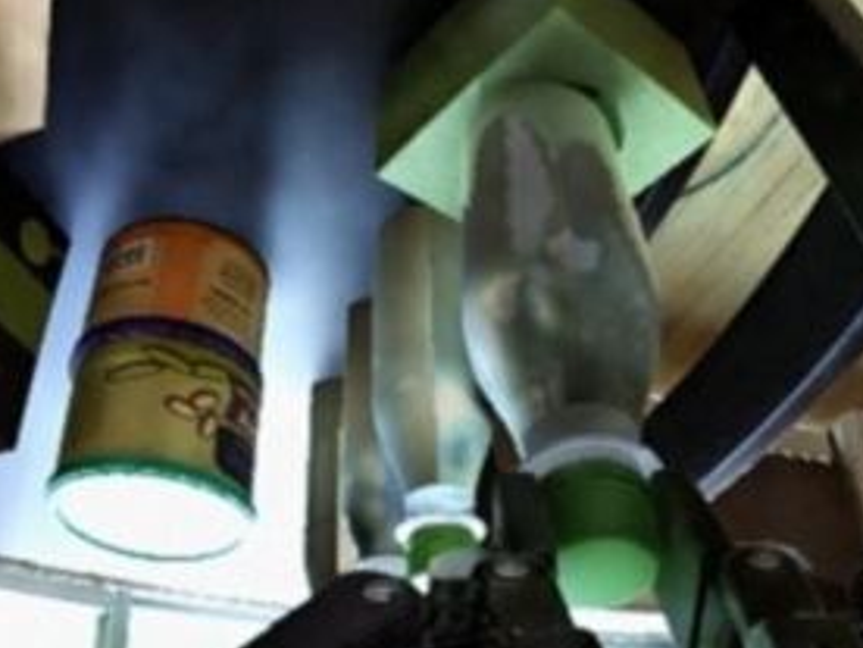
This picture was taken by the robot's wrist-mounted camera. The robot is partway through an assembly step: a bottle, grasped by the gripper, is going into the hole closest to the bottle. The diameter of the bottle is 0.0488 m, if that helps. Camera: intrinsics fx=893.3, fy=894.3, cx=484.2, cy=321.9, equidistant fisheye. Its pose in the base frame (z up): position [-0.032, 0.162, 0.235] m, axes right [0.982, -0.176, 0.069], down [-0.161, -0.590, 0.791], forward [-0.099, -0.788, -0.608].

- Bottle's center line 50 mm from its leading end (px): (550, 235)
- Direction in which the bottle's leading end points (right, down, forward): [-0.02, -0.62, 0.78]
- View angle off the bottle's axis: 28°
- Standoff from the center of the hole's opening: 7 mm
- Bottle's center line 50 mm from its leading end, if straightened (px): (556, 267)
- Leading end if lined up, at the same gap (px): (552, 155)
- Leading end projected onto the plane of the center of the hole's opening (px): (535, 136)
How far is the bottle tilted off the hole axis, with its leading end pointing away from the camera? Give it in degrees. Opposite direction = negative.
14
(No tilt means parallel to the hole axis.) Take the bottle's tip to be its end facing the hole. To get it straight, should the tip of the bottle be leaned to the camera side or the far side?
Lean it 14° to the camera side.
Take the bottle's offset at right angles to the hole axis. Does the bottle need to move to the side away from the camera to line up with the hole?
Yes
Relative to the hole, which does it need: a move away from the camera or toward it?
away
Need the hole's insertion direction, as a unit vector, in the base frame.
[0.00, 0.00, -1.00]
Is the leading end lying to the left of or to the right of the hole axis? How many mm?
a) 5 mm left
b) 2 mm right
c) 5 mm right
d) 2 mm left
a
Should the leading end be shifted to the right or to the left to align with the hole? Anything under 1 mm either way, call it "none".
Right
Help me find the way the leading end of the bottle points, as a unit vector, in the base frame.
[0.00, -0.25, -0.97]
